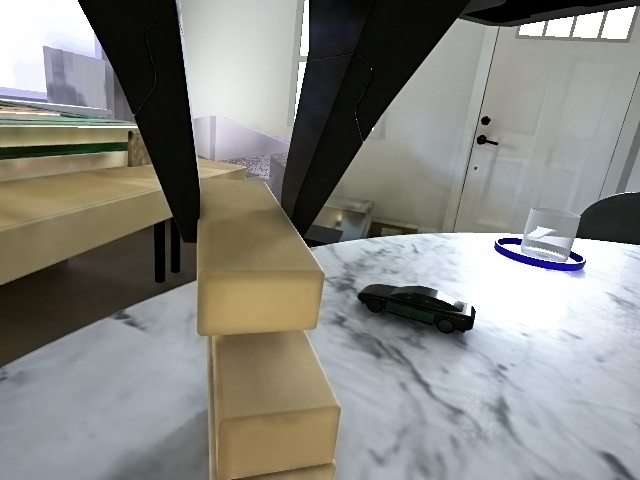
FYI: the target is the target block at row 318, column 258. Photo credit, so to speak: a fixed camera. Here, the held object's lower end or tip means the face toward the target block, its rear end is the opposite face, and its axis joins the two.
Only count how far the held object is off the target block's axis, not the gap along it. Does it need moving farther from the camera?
No.
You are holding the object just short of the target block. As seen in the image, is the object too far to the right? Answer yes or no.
No
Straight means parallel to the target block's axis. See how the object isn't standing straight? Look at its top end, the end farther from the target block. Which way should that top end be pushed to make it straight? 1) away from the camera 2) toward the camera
1
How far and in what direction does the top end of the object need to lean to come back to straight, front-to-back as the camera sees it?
4° away from the camera
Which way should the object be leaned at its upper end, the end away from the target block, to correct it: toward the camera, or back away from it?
Back away from it
